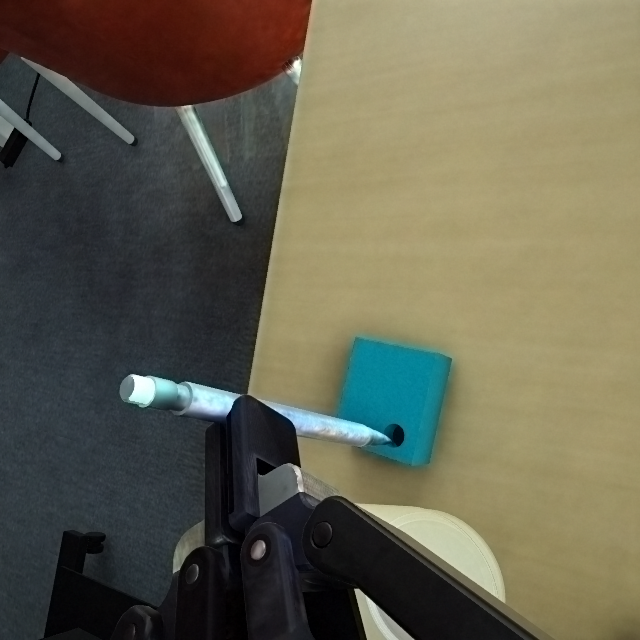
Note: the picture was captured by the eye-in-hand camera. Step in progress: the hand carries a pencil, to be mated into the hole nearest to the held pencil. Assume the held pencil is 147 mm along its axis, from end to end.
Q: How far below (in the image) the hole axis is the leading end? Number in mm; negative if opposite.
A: 2.8
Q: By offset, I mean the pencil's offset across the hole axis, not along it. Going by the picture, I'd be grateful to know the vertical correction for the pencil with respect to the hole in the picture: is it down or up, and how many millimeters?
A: Up, 2.8 mm
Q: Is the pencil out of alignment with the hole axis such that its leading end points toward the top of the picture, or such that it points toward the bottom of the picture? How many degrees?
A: 5° down
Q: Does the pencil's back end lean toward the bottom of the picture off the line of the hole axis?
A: No
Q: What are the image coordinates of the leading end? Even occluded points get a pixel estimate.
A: (391, 441)
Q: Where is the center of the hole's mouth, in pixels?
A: (393, 435)
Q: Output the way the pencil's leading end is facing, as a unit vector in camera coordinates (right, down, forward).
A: [0.52, 0.28, 0.81]
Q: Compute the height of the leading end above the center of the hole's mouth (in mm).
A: 1.4
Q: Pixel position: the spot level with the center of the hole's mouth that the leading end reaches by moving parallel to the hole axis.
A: (392, 441)
